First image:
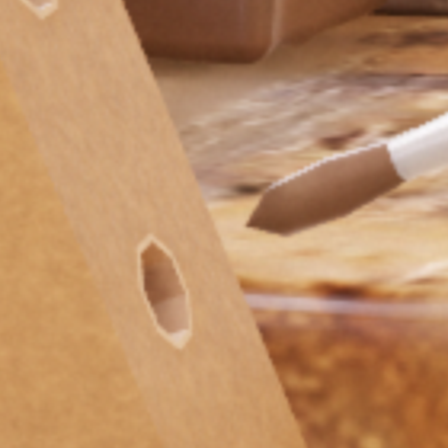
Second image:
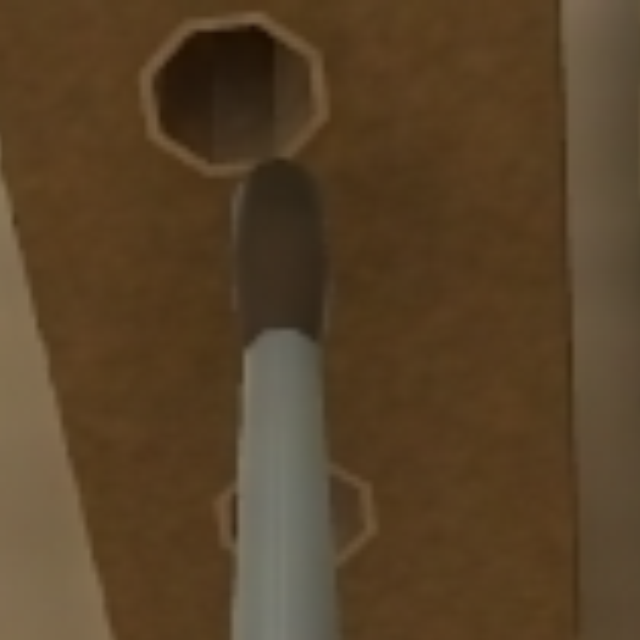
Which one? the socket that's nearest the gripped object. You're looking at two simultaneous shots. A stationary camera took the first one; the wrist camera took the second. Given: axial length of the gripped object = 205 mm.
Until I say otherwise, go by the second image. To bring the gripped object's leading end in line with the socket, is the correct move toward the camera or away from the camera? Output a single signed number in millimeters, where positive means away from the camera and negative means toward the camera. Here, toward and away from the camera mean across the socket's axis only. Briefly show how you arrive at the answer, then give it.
The second image: leading end at (278, 157), socket at (233, 96)
The first image: leading end at (244, 226), socket at (165, 291)
Let g be the gap along the axis, d the offset away from the second image's camera, and s the offset to the right in the second image
s ≈ 2.8 mm
In the second image it looks 3.4 mm out along the axis: 0.64 g + 0.77 d - 0.01 s = 3.4
In the first image it looks 9.8 mm out along the axis: 0.93 g + 0.04 d + 0.37 s = 9.8
Solving: g = 9.6 mm, d = -3.5 mm
Final answer: 3.5
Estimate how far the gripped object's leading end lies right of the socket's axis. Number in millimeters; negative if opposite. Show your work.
Leading end at (278, 157), socket at (233, 96)
Gap along the axis ≈ 9.6 mm
Pushed straight in, it lands at (278, 47)
Its miss has a component of 44.2 px right
Scale that way ≈ 15.84 px/mm
Offset = 44.2 / 15.84 = 2.8 mm
Final answer: 2.8
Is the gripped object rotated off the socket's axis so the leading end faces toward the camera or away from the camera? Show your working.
If it were straight, the gripped object would be seen about 41° from end-on
It's seen about 36° from end-on
Its tail end leans 41 - 36 = 5° toward the camera, so its leading end points away from the camera
Final answer: Away
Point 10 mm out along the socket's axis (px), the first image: (251, 263)
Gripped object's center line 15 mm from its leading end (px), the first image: (371, 172)
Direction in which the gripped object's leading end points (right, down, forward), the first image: [-0.87, 0.39, 0.29]
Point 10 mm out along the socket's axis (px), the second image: (233, 210)
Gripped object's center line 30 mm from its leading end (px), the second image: (285, 504)
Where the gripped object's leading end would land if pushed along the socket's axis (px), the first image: (162, 253)
